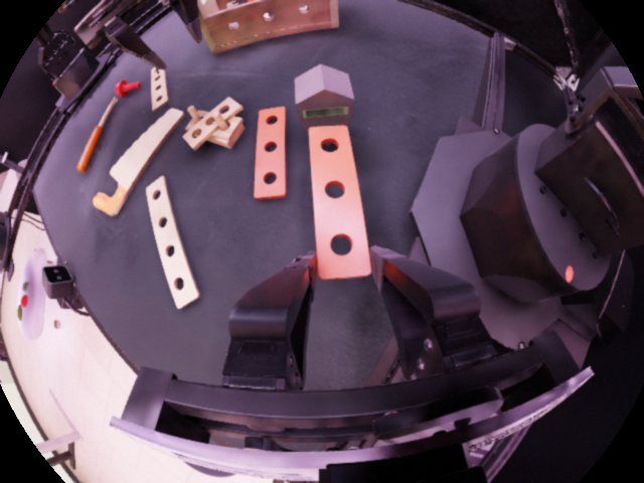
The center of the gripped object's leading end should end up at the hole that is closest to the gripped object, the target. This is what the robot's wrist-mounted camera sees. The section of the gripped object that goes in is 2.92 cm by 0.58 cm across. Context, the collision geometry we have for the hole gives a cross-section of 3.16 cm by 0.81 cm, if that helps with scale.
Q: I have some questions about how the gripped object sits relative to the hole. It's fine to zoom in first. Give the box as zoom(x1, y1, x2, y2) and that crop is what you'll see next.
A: zoom(210, 70, 430, 290)
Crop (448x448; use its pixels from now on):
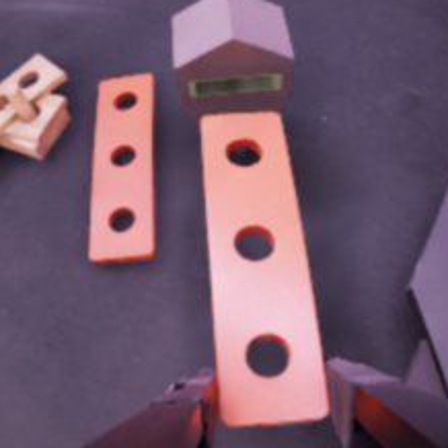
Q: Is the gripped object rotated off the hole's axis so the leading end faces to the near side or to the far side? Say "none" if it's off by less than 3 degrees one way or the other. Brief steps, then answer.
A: Leading end at (239, 118)
50 mm back along its center line: (254, 234)
If it were straight, that would be at (254, 238)
The difference has a component of 4.1 px to the near side
At about 1.32 px/mm, that's 4.1 / 1.32 = 3.1 mm
Its back end leans asin(3.1 / 50) = 4° that way, so its leading end points to the far side
Answer: far side
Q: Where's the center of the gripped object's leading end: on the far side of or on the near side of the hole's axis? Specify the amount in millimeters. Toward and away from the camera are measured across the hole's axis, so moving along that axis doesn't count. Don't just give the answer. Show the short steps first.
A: Leading end at (239, 118), hole at (235, 85)
Gap along the axis ≈ 20.8 mm
Pushed straight in, it lands at (234, 78)
Its miss has a component of 6.8 px to the near side
Scale that way ≈ 1.67 px/mm
Offset = 6.8 / 1.67 = 4.1 mm
Answer: 4.1 mm to the near side
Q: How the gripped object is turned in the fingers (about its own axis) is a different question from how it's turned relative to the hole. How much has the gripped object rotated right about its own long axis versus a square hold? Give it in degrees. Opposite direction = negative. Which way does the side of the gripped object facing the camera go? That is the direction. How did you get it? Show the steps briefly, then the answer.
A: Across its leading end, its midline runs from (201, 120) to (277, 116)
Square in the fingers, that would run from (201, 121) to (277, 115)
So it's rolled about 1° right
Answer: +1
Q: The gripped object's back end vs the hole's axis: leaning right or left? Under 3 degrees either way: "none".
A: none
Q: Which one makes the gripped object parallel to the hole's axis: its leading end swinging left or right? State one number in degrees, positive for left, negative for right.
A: 0
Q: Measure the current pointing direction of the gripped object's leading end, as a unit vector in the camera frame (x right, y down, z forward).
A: [-0.08, -0.96, 0.27]
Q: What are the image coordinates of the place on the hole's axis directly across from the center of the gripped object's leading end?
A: (241, 124)
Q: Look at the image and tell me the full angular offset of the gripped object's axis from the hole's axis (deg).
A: 4
